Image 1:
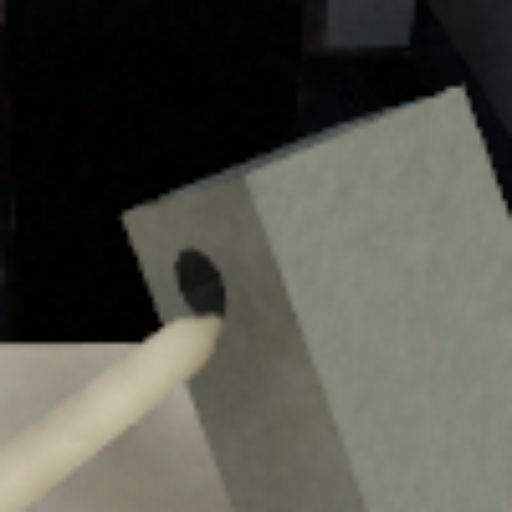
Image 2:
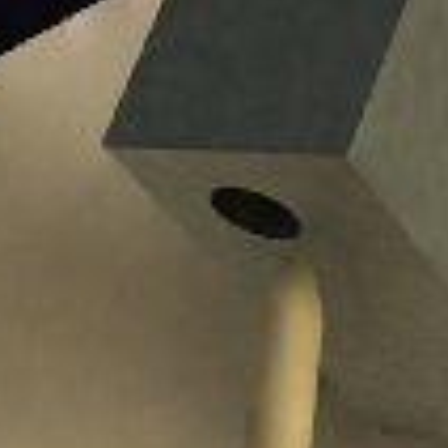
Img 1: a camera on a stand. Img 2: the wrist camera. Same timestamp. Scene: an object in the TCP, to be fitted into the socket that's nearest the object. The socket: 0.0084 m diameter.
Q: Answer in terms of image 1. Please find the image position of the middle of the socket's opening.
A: (200, 285)

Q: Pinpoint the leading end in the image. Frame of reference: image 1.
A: (214, 323)

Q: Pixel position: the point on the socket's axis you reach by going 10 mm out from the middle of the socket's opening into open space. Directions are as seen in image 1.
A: (126, 319)

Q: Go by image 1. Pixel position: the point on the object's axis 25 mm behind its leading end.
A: (57, 443)

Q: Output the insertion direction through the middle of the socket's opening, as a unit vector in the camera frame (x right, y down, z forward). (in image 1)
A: [0.80, -0.34, 0.49]

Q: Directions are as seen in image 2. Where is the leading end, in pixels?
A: (297, 258)

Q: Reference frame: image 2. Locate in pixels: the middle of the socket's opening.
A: (255, 213)

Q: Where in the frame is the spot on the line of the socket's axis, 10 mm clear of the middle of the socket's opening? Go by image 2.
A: (214, 316)

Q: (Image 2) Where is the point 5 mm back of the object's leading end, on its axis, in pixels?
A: (291, 312)

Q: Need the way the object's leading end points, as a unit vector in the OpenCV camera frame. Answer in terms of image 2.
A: [0.12, -0.94, 0.32]

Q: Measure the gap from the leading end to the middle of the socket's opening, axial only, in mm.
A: 2 mm

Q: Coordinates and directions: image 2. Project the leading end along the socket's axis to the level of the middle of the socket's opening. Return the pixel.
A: (304, 239)

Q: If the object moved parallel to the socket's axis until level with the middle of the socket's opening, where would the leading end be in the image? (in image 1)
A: (228, 316)

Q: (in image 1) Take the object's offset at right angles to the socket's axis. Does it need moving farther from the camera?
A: Yes.

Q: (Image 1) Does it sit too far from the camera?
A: No.

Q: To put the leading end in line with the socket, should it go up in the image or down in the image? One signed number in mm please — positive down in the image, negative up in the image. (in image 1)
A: -4

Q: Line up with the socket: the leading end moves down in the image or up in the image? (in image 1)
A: Up

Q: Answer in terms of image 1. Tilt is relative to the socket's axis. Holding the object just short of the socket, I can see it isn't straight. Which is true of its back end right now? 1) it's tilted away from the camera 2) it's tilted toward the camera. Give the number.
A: 2

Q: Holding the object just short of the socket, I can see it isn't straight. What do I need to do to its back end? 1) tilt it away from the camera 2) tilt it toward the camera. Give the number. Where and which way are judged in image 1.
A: 1

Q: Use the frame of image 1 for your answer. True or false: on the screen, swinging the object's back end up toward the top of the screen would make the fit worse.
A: False

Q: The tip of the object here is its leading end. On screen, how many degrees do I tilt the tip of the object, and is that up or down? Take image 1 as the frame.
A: 8.6°, down
